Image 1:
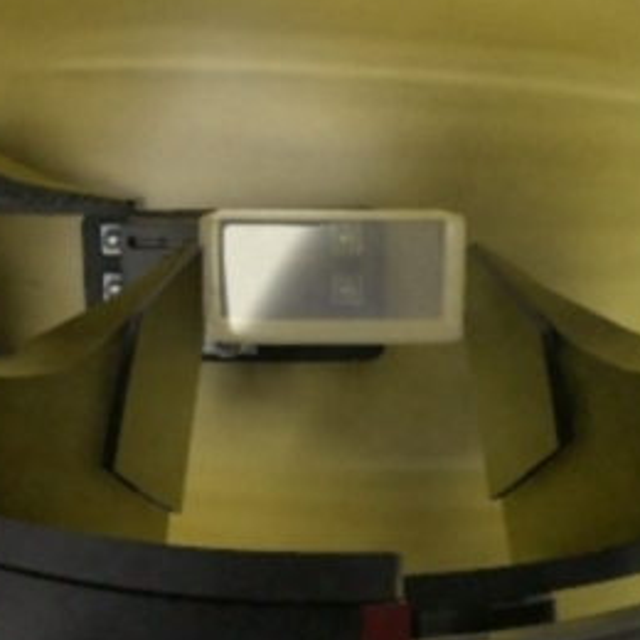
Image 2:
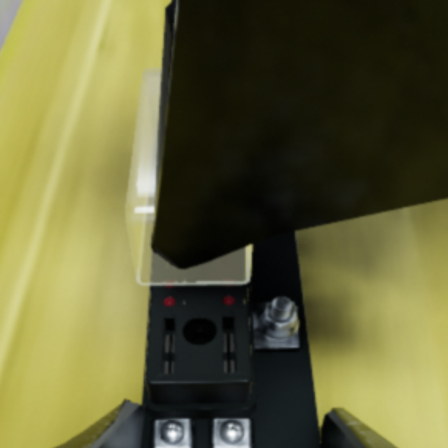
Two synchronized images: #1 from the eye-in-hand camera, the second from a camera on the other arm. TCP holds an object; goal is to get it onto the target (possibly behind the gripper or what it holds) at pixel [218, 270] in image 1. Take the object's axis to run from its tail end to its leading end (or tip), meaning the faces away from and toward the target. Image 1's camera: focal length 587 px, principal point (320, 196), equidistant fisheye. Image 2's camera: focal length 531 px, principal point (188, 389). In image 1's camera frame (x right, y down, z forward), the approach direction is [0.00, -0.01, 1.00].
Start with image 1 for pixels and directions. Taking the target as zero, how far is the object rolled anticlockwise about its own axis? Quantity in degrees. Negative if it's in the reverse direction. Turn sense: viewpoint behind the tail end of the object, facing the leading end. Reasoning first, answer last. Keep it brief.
Across its leading end, its midline runs from (215, 266) to (447, 266)
Matched to the target, that would run from (215, 268) to (447, 264)
So it's rolled about 1° clockwise
Answer: -1
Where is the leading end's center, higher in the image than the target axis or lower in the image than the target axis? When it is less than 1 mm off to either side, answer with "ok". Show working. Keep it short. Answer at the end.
Leading end at (331, 267), target at (218, 270)
Gap along the axis ≈ 3.1 mm
Pushed straight on, it lands at (331, 266)
Its miss has a component of 5.4 px toward the top of the picture
Scale that way ≈ 3.41 px/mm
Offset = 5.4 / 3.41 = 1.6 mm
Answer: higher
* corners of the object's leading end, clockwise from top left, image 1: (214, 209), (448, 210), (445, 321), (216, 321)
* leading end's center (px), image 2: (195, 203)
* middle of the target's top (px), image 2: (199, 290)
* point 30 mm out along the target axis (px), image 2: (194, 208)
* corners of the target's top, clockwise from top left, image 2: (154, 216), (245, 213), (254, 382), (143, 383)
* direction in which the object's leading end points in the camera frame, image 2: [0.05, 0.49, 0.87]
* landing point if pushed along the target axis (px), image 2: (195, 210)
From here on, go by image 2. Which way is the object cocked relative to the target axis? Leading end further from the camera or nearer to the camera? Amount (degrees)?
0 degrees
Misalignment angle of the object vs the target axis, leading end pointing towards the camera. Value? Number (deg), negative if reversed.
0
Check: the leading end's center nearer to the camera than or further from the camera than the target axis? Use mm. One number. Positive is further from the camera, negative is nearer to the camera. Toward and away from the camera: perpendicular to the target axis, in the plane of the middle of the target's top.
+33.0
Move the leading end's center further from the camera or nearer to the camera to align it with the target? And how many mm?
33.0 mm nearer
